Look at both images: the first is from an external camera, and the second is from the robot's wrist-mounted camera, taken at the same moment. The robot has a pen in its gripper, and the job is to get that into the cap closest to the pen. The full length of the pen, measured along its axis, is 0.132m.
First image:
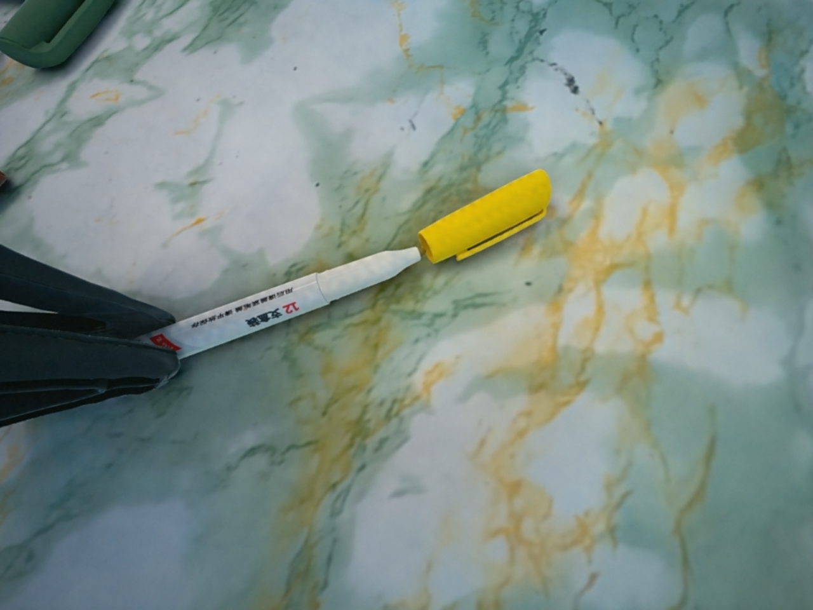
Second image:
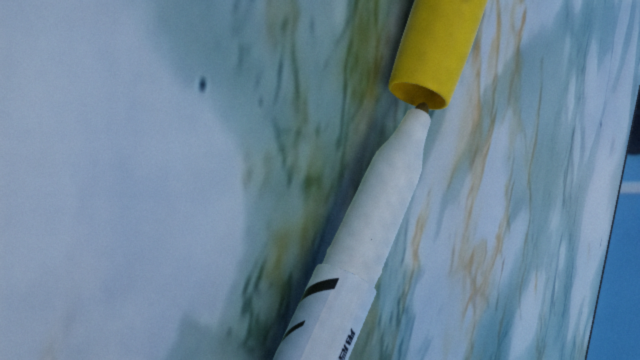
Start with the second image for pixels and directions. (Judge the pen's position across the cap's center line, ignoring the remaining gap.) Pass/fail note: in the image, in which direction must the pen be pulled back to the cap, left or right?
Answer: Left

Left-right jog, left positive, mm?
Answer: 1.5 mm

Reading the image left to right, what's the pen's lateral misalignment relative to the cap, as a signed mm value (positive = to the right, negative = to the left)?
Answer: +1.5 mm

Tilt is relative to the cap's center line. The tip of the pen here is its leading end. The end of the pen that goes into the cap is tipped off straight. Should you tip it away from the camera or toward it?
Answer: toward

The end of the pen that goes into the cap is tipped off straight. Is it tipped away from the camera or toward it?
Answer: away

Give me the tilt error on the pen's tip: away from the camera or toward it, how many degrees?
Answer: Away from the camera, 7°

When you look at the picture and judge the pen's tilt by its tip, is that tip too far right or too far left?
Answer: The tip is too far right.

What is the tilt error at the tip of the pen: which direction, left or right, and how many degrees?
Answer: Right, 5°

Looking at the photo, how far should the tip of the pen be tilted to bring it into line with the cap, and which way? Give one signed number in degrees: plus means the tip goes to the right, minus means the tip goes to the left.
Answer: -5°
